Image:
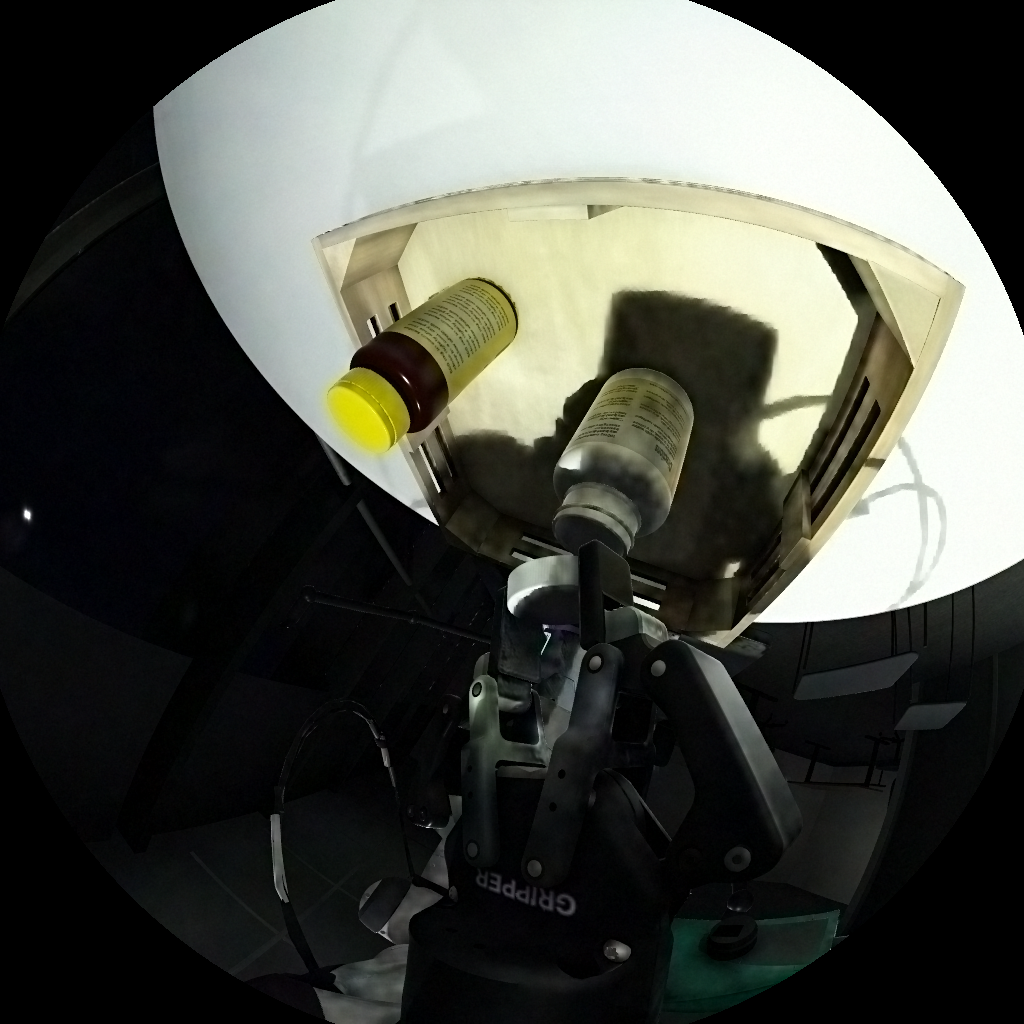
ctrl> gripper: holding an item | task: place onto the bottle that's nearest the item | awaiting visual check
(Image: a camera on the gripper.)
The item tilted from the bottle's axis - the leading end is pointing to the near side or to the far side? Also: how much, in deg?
Far side, 6 deg

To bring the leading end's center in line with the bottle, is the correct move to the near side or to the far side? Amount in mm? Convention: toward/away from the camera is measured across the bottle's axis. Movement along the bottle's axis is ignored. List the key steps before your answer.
Leading end at [560, 581], bottle at [588, 541]
Gap along the axis ≈ 23.8 mm
Pushed straight on, it lands at [583, 534]
Its miss has a component of 4.8 px to the near side
Scale that way ≈ 1.23 px/mm
Offset = 4.8 / 1.23 = 3.9 mm
=> Far side, 3.9 mm

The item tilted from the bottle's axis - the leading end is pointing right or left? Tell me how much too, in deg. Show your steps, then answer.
Leading end at [560, 581]
10 mm back along its center line: [561, 605]
If it were straight, that would be at [549, 603]
The difference has a component of 11.6 px right
At about 2.66 px/mm, that's 11.6 / 2.66 = 4.4 mm
Its tail end leans asin(4.4 / 10) = 26° that way, so its leading end points left
=> Left, 26 deg
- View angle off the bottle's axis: 59 deg
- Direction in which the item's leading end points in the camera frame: [0.03, -0.80, 0.60]
